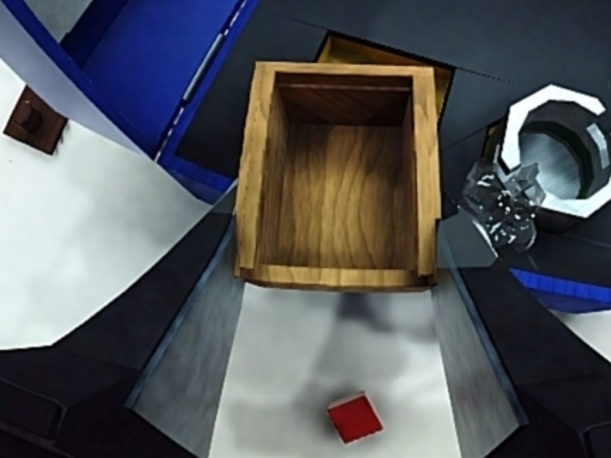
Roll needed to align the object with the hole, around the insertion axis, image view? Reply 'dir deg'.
cw 17
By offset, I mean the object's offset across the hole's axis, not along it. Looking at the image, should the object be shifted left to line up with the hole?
No
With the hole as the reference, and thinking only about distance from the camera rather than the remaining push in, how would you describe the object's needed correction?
Further from the camera
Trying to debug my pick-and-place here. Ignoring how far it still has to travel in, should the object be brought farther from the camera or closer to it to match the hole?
Farther
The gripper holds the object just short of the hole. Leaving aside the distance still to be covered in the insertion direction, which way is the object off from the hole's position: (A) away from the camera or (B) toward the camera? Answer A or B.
B
